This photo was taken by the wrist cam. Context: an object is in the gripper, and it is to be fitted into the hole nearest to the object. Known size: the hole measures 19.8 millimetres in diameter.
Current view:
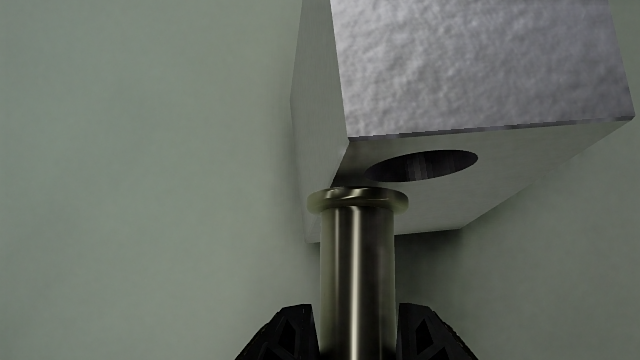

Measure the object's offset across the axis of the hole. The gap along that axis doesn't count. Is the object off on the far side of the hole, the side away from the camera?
Yes
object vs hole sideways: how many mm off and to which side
12.0 mm, left
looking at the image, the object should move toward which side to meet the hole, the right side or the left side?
the right side
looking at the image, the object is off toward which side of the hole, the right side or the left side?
the left side
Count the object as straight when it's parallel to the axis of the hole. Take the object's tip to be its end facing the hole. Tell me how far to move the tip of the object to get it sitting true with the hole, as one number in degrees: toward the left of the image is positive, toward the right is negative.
7°
